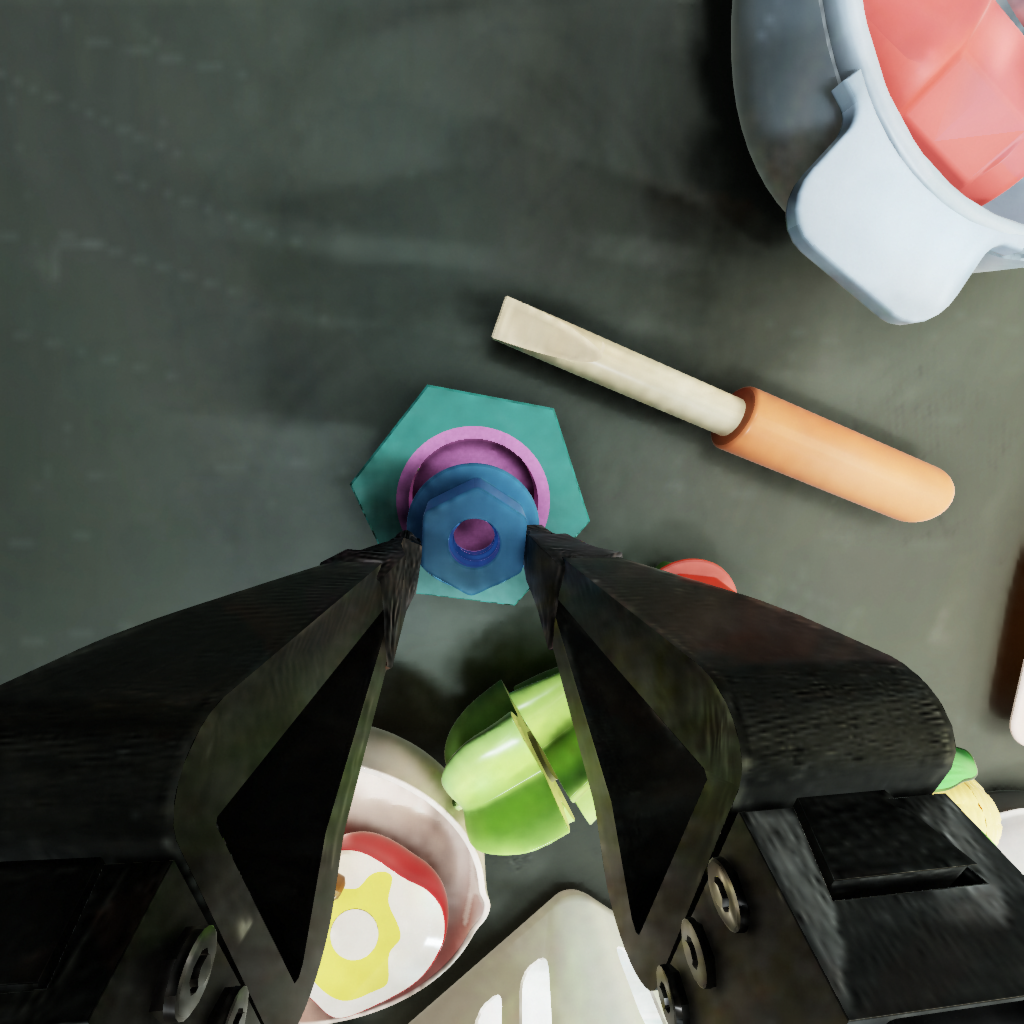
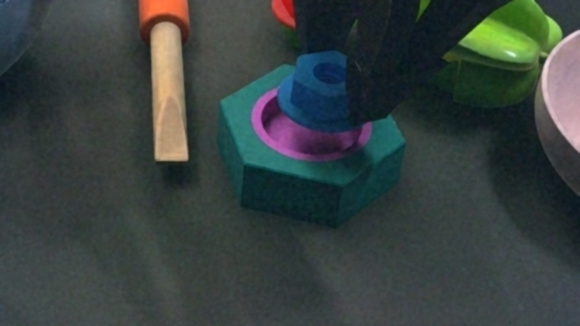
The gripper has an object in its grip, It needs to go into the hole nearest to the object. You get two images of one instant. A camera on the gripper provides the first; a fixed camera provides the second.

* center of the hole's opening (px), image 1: [474, 503]
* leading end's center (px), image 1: [473, 527]
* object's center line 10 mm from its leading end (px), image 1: [474, 539]
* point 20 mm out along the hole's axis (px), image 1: [475, 523]
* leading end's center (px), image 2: [325, 102]
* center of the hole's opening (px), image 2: [311, 120]
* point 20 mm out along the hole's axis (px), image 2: [317, 75]
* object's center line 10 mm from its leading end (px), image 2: [329, 79]
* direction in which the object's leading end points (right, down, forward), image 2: [-0.11, 0.74, 0.66]
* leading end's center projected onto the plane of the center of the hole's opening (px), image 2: [323, 118]
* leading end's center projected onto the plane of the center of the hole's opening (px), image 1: [473, 519]
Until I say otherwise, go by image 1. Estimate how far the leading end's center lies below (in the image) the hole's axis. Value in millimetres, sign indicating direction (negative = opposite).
+4.6
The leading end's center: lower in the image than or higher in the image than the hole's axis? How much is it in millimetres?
lower, 4.6 mm
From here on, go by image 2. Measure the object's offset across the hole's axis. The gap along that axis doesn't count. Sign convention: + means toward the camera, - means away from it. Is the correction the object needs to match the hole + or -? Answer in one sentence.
The correction is +.
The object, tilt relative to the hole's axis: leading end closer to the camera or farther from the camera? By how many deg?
closer, 0.6°
